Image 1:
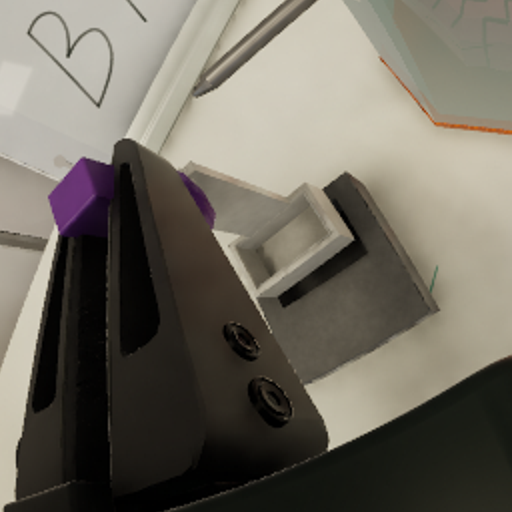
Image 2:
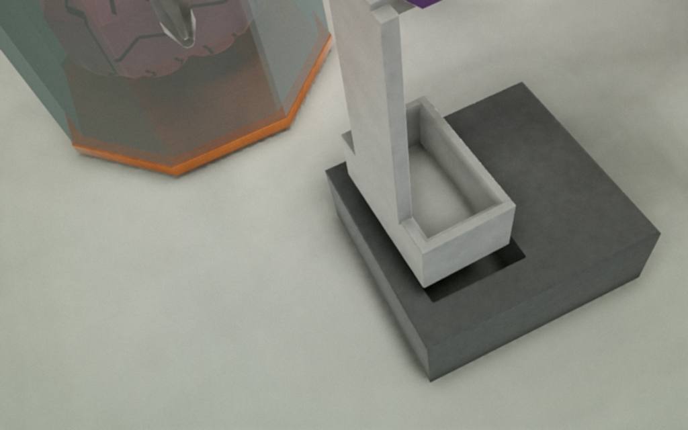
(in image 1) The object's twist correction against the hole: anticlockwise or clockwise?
The twist correction is clockwise.
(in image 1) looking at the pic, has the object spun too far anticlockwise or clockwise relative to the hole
anticlockwise
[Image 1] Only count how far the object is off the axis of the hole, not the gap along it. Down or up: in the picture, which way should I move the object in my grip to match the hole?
down
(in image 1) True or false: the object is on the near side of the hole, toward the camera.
False
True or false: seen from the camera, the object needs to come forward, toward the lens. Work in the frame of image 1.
True
